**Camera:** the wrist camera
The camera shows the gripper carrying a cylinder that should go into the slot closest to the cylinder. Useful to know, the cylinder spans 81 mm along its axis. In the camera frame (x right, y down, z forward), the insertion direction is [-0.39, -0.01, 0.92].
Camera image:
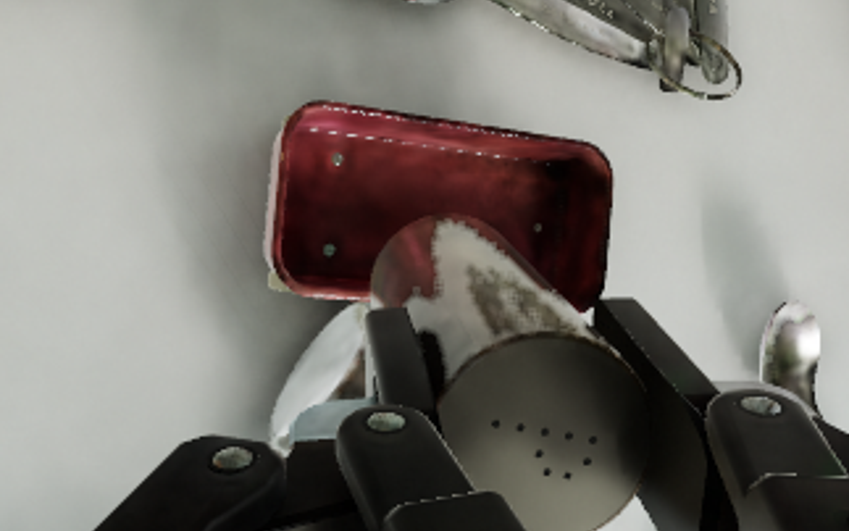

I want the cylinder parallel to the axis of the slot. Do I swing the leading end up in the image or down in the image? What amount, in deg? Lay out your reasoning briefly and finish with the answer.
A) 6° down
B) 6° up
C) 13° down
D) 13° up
Leading end at [444, 287]
50 mm back along its center line: [494, 367]
If it were straight, that would be at [586, 303]
The difference has a component of 66.6 px down in the image
At about 5.91 px/mm, that's 66.6 / 5.91 = 11.3 mm
Its back end leans asin(11.3 / 50) = 13° that way, so its leading end points up in the image
Answer: C

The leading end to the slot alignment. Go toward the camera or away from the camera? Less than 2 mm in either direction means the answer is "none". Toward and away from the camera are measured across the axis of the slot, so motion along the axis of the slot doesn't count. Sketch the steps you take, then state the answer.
Leading end at [444, 287], slot at [456, 214]
Gap along the axis ≈ 37.5 mm
Pushed straight in, it lands at [372, 278]
Its miss has a component of 81.5 px toward the camera
Scale that way ≈ 3.5 px/mm
Offset = 81.5 / 3.5 = 23.3 mm
Answer: away

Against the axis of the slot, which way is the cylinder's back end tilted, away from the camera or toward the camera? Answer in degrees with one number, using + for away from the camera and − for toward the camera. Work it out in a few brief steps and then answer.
Leading end at [444, 287]
50 mm back along its center line: [494, 367]
If it were straight, that would be at [586, 303]
The difference has a component of 76.9 px toward the camera
At about 4.98 px/mm, that's 76.9 / 4.98 = 15.4 mm
Its back end leans asin(15.4 / 50) = 18° that way, so its leading end points away from the camera
Answer: -18
